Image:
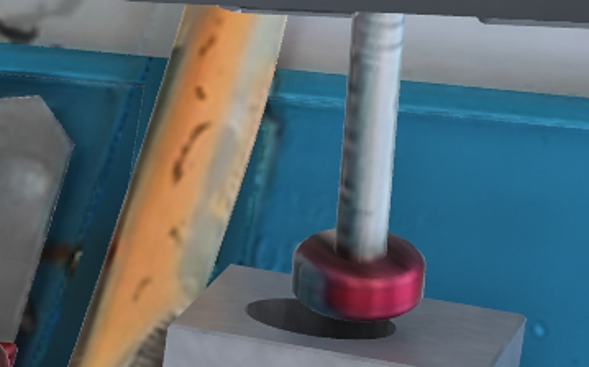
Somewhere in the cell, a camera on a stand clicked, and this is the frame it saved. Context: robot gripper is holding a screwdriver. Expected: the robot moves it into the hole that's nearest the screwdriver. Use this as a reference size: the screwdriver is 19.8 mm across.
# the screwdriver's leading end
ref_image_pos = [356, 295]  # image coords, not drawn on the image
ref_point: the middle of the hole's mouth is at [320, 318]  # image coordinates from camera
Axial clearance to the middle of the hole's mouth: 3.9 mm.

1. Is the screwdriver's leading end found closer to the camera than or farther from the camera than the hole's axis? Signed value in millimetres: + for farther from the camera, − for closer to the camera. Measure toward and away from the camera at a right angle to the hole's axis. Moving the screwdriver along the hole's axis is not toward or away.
2.0
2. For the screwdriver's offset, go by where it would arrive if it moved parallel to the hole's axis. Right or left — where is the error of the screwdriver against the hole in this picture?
Right
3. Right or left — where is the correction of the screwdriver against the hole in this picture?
Left
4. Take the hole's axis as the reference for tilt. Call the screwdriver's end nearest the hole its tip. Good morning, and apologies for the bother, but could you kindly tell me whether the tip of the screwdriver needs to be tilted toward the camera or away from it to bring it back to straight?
Toward
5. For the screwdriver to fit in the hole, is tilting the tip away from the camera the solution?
No
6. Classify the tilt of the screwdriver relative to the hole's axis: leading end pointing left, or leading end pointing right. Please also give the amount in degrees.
right, 3.1°
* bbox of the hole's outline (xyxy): [244, 298, 397, 339]
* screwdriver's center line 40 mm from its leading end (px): [375, 51]
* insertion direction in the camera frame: [-0.13, 0.97, 0.22]
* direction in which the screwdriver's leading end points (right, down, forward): [-0.07, 0.90, 0.43]
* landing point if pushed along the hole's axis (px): [353, 320]
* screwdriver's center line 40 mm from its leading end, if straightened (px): [392, 36]
